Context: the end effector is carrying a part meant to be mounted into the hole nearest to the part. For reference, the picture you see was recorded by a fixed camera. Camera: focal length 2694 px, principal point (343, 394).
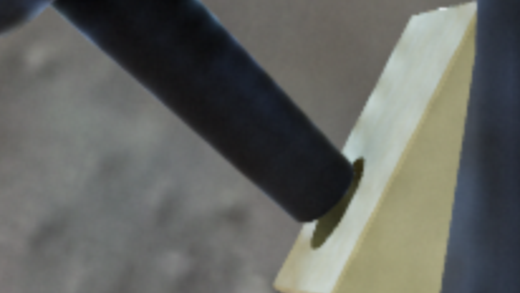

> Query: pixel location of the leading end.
(326, 195)

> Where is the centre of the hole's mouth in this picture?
(337, 203)

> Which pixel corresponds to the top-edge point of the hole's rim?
(362, 157)

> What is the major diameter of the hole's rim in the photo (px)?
105

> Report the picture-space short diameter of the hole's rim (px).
22

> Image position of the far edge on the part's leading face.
(314, 186)

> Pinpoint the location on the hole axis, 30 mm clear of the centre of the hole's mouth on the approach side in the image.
(157, 104)

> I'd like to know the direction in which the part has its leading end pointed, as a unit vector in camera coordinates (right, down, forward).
[0.66, 0.61, 0.44]

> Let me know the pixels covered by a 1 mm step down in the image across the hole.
6.9

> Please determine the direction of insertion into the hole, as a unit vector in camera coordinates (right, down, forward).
[0.86, 0.45, 0.25]

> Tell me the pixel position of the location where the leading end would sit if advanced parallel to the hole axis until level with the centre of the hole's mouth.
(338, 201)

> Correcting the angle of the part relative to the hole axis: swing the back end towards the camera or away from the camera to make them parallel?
away

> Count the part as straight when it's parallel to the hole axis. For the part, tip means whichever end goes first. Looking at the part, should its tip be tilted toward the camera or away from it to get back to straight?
toward

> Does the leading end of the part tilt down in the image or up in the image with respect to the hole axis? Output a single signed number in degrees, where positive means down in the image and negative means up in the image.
+14

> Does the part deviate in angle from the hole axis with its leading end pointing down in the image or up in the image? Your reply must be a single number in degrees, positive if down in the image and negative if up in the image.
+14

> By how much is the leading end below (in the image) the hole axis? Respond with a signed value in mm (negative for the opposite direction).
-0.3

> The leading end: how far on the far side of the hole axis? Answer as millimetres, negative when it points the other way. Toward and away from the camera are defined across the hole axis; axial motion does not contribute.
+0.3
